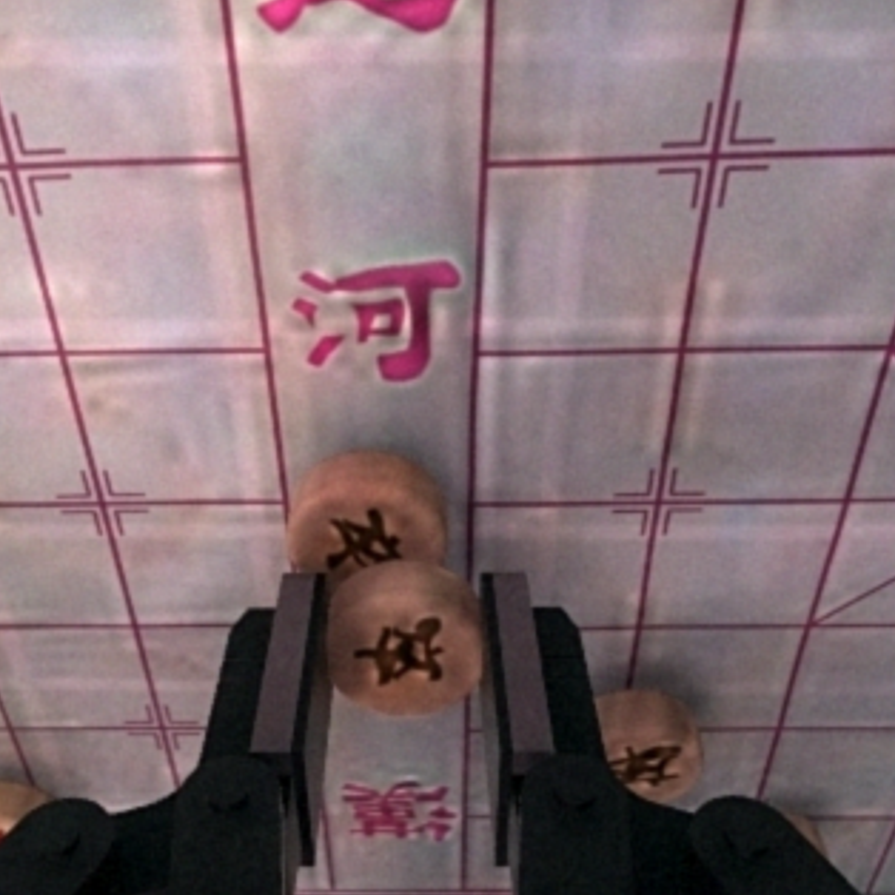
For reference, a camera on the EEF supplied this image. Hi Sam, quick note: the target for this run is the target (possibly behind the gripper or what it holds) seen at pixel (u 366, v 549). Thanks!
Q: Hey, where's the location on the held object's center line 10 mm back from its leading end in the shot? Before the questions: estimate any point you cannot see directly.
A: (404, 662)
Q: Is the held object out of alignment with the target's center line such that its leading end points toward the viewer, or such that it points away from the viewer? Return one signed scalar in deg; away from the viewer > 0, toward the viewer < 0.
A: +5
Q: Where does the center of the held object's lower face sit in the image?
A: (405, 617)
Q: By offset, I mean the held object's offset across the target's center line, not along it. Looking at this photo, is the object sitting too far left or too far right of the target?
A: It's sitting too far right.
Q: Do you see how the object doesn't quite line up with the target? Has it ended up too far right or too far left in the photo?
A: It's ended up too far right.
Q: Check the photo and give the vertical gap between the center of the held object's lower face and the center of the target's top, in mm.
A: 3 mm
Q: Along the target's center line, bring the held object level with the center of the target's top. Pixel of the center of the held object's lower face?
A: (405, 603)
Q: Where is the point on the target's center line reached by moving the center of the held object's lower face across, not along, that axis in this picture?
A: (365, 563)
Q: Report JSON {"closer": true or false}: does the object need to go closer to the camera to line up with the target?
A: {"closer": true}
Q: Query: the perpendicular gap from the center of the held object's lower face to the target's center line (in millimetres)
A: 13 mm
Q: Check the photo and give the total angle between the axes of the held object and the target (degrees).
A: 5°
